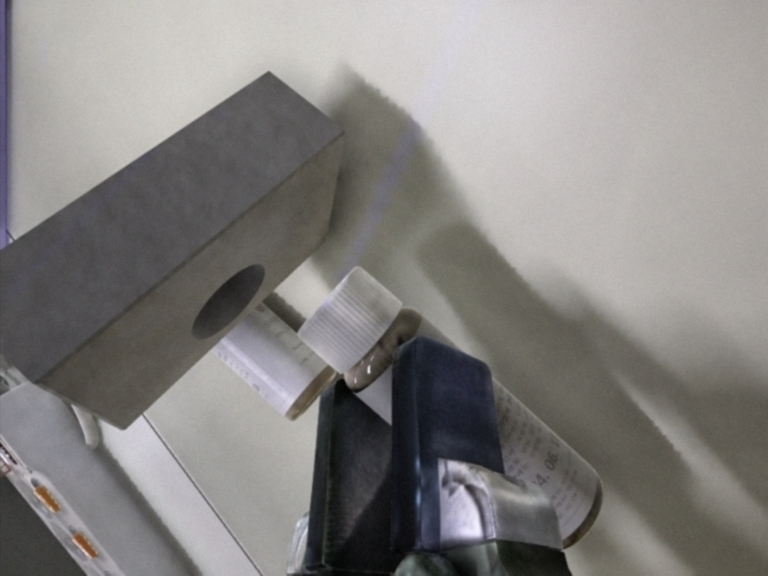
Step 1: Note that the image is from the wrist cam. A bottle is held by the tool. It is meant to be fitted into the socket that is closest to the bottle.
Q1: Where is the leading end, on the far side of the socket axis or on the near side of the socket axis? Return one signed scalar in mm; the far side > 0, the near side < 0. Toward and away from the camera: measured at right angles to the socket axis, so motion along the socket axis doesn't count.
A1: -8.5
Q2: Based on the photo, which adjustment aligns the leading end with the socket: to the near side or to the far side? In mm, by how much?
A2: far side, 8.5 mm
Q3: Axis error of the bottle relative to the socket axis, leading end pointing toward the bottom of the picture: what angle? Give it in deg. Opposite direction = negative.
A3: 0
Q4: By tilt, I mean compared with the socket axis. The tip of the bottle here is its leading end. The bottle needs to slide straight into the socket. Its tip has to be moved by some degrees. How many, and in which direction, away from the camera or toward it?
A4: 13 degrees, away from the camera.
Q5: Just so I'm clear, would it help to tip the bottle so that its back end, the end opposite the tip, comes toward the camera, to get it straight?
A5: Yes
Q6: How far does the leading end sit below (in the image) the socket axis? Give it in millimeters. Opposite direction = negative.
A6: -15.1
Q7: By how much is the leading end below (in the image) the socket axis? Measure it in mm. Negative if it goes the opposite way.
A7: -15.1
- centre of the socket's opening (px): (230, 302)
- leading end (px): (326, 298)
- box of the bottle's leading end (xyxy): [295, 264, 357, 334]
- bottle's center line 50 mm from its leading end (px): (486, 438)
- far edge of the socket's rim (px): (243, 309)
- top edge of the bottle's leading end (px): (357, 264)
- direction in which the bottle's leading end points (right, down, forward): [-0.74, -0.66, -0.10]
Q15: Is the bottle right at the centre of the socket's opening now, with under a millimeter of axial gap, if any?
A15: no
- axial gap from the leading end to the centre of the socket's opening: 19.1 mm
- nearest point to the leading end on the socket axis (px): (288, 353)
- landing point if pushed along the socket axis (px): (264, 246)
